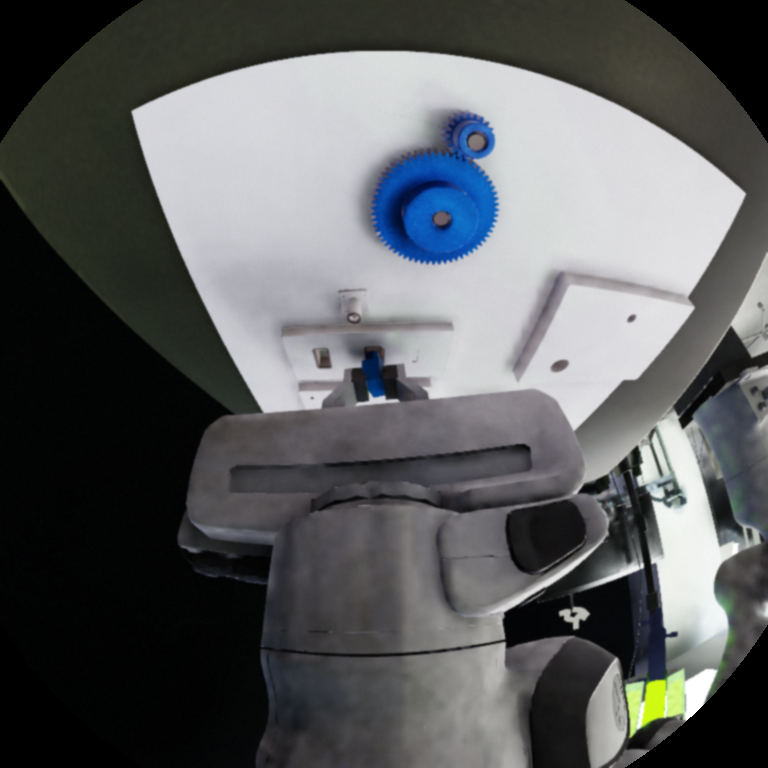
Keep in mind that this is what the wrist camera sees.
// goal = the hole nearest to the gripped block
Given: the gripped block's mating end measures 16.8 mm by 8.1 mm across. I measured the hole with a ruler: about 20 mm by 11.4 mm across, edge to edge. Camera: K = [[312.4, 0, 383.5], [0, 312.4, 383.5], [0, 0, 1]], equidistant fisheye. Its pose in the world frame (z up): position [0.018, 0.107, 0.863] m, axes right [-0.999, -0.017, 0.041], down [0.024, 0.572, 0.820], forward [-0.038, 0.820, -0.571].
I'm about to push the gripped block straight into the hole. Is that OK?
Not yet. Twist the gripped block 19° clockwise, as seen from its back end. Then push it straight in.
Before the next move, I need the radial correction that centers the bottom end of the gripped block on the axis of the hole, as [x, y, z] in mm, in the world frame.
[0.0, -0.6, 0.0]
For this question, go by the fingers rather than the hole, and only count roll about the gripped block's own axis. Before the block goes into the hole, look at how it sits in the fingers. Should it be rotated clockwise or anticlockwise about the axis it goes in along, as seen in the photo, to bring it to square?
It should be rotated clockwise.
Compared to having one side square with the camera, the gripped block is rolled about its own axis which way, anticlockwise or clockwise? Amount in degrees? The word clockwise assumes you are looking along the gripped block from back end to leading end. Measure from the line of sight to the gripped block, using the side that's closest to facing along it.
anticlockwise, 19°
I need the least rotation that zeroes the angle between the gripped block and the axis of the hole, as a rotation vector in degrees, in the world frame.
[0, 1, 0]
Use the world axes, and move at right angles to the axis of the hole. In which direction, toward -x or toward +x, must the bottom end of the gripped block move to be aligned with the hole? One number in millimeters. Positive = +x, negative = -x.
0
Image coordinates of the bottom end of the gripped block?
[375, 358]
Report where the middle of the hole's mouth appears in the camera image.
[375, 357]
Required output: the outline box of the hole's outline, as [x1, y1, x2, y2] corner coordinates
[366, 347, 383, 365]
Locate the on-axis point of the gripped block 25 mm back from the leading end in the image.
[376, 387]
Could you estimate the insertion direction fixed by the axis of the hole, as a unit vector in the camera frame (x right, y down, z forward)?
[-0.04, -0.82, 0.57]
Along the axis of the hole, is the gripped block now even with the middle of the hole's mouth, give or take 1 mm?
yes
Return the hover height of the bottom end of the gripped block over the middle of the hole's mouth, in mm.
0 mm
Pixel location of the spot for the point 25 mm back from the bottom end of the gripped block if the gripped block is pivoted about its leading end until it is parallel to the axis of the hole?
[375, 387]
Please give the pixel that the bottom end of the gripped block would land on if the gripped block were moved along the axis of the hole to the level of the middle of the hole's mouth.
[375, 357]
